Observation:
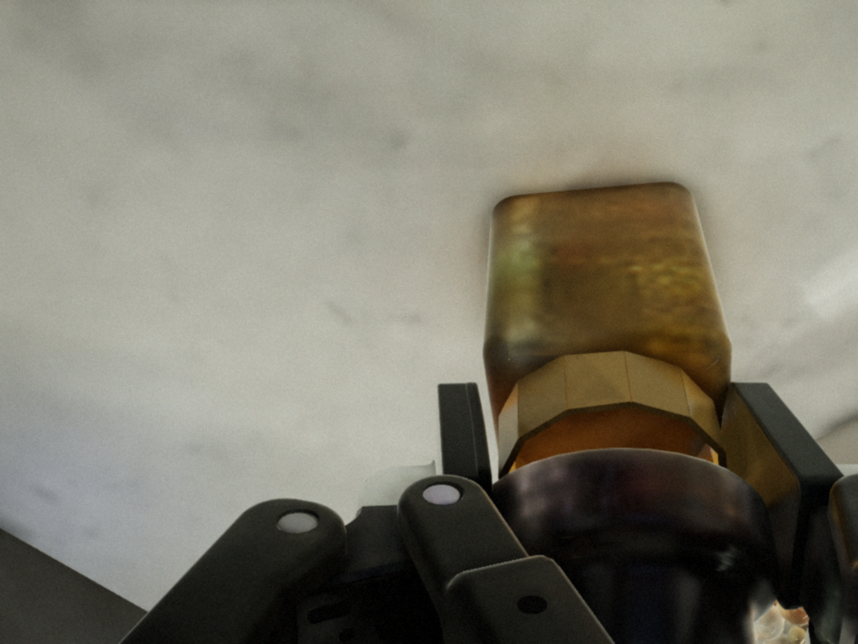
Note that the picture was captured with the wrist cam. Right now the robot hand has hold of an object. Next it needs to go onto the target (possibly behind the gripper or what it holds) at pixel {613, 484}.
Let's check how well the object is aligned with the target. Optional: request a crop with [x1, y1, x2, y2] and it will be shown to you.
[348, 134, 858, 644]
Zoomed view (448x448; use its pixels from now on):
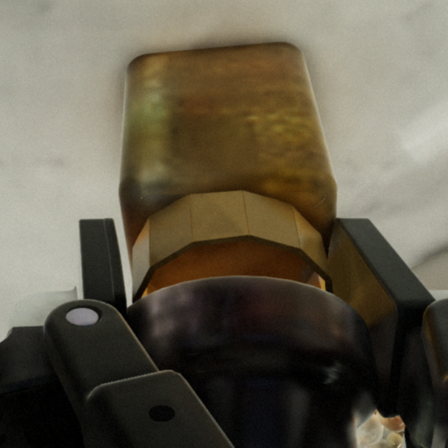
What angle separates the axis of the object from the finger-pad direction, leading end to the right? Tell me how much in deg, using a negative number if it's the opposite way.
4
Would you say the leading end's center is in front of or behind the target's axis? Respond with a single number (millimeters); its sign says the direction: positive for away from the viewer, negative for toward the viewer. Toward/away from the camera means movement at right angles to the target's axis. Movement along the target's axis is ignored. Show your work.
Leading end at [234, 334], target at [232, 308]
Gap along the axis ≈ 9.3 mm
Pushed straight on, it lands at [230, 296]
Its miss has a component of 11.9 px toward the viewer
Scale that way ≈ 3.53 px/mm
Offset = 11.9 / 3.53 = 3.4 mm
Final answer: -3.4
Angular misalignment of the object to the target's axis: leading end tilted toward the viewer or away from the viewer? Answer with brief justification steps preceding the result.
If it were straight, the object would be seen about 50° from end-on
It's seen about 61° from end-on
Its back end leans 61 - 50 = 11° away from the viewer, so its leading end points toward the viewer
Final answer: toward
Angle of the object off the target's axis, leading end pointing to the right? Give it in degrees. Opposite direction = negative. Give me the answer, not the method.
2
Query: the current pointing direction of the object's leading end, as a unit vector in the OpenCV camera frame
[0.06, -0.76, 0.65]
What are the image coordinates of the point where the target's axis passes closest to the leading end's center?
[237, 346]
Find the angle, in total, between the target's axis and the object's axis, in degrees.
11 degrees
